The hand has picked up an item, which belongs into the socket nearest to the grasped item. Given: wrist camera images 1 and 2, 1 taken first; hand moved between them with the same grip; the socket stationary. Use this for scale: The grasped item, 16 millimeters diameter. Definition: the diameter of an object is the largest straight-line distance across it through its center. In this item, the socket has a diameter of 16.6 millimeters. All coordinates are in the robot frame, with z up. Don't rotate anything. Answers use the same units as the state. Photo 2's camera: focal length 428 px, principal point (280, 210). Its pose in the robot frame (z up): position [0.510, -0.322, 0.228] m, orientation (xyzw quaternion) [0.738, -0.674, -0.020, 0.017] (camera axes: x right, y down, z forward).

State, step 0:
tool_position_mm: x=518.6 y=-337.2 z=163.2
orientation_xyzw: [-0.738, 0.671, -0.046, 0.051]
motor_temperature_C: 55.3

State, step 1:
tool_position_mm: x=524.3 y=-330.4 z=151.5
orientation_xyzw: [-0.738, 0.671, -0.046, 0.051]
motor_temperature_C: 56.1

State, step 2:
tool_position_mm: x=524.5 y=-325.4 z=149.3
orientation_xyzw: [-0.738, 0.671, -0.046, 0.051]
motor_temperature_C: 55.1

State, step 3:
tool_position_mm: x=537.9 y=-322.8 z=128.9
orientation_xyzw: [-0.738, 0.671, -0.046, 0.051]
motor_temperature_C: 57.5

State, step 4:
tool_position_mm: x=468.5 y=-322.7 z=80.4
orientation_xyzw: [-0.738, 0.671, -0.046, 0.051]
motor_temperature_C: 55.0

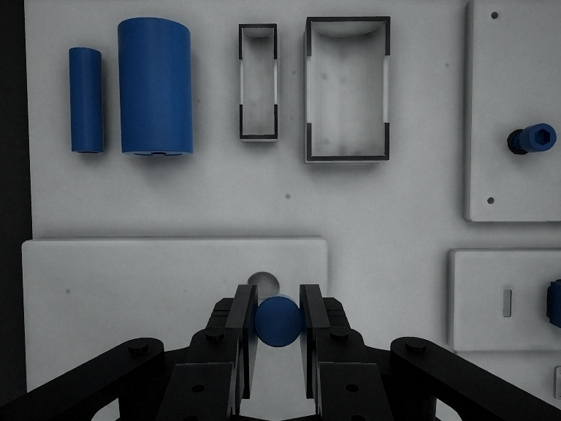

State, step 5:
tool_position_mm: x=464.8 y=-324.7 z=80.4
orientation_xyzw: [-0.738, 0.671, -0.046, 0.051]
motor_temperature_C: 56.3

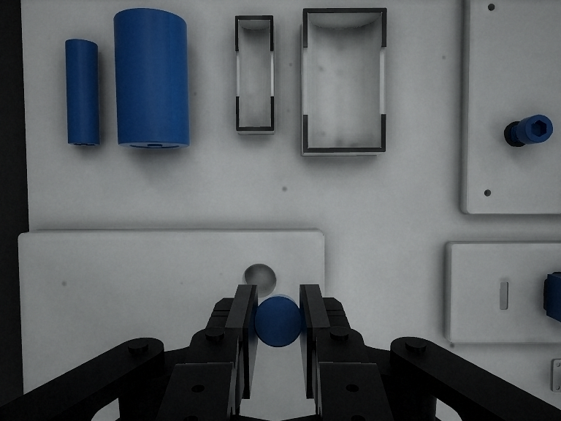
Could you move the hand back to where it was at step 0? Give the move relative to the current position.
x=53.8 y=-12.5 z=82.8
